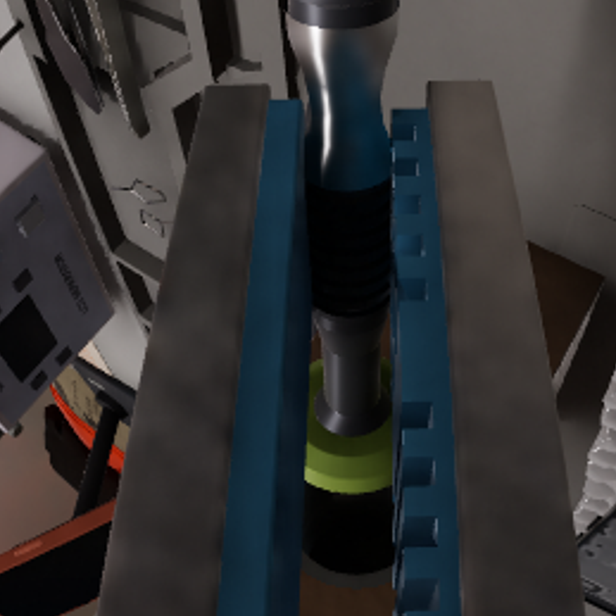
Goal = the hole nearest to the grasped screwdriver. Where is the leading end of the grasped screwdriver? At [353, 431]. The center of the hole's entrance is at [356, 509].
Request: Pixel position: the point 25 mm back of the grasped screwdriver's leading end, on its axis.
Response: [350, 298]

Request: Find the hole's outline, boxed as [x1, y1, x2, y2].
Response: [288, 448, 425, 574]

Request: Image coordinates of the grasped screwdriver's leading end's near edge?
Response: [357, 497]

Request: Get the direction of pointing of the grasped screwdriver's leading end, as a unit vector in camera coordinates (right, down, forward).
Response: [0.05, 0.80, 0.60]

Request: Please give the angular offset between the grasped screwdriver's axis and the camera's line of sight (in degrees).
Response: 34

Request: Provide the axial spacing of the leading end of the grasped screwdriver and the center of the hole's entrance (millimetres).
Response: 23.0

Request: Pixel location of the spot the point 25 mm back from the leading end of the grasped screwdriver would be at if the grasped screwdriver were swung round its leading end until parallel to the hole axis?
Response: [347, 336]

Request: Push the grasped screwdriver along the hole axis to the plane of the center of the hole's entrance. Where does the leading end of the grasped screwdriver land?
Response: [356, 488]

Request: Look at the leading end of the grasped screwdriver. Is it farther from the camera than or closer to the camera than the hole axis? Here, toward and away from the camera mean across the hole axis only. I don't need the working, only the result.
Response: farther

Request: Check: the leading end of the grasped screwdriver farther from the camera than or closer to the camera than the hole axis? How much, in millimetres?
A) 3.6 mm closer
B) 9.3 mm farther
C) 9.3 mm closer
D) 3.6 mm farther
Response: D

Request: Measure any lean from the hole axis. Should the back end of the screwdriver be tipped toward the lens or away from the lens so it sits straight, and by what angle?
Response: Toward the lens, 11°

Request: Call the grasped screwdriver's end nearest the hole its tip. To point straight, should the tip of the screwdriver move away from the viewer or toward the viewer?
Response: away
